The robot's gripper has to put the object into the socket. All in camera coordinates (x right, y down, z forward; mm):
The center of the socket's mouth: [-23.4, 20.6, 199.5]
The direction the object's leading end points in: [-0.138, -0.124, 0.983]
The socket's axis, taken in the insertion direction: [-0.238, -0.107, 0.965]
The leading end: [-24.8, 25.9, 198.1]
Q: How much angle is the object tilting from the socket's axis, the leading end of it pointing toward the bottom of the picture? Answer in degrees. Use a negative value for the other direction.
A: -1

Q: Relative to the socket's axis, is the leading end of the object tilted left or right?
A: right

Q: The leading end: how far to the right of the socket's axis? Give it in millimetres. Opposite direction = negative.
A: -1.8

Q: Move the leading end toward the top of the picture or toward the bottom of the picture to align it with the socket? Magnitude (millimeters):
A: 5.2 mm up
